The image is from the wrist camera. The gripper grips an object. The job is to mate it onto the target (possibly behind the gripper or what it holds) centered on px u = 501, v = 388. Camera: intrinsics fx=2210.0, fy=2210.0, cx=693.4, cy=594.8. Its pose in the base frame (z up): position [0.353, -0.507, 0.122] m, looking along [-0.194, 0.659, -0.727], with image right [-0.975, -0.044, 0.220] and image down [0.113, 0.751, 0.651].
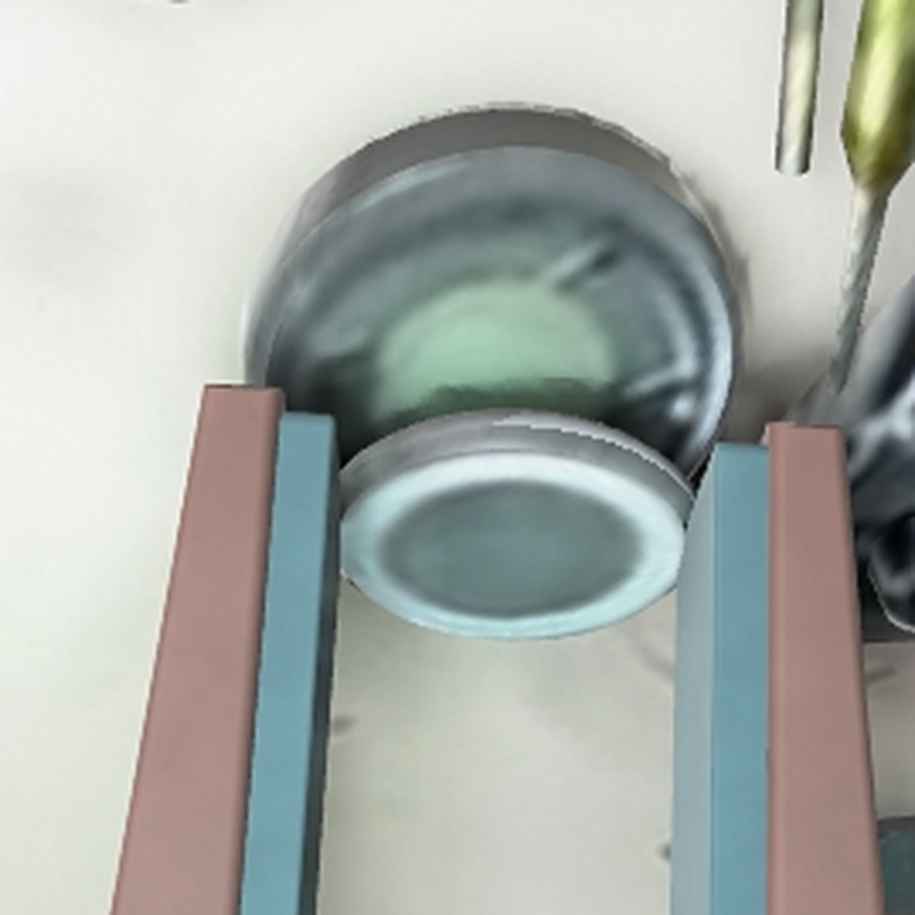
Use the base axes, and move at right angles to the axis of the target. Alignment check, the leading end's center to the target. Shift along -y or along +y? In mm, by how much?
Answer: 6.6 mm -y
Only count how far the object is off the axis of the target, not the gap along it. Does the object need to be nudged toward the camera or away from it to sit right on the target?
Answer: Toward it
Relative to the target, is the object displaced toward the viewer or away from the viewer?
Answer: Away from the viewer
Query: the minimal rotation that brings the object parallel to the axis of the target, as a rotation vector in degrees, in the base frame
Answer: [16, -11, 0]
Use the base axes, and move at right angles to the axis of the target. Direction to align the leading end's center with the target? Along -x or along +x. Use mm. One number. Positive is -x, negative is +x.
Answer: 0.0
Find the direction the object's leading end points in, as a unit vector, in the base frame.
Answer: [-0.18, -0.28, -0.94]
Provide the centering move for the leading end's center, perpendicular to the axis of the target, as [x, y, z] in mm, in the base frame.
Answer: [0.0, -6.6, 0.0]
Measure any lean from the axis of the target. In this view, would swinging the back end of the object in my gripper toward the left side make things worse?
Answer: Yes
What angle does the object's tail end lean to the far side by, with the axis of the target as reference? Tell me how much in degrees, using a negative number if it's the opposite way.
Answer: 14
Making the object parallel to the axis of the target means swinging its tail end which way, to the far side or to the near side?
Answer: near side
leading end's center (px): (514, 512)
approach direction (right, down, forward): [-0.22, -0.65, 0.73]
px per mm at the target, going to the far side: 12.6
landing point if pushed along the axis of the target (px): (503, 469)
